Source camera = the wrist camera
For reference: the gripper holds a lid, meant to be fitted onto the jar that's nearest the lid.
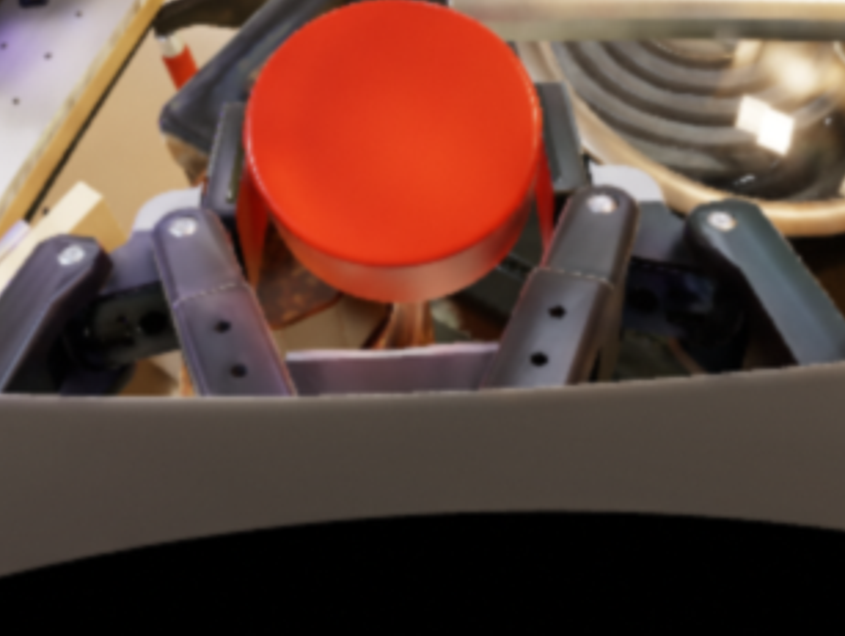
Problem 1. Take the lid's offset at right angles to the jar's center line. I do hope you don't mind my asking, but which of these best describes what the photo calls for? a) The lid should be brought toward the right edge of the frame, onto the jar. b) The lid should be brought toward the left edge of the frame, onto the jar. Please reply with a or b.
b
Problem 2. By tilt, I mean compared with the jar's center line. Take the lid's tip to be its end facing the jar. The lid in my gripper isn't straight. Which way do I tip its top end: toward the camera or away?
Away from the camera.
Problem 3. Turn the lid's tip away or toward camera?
toward
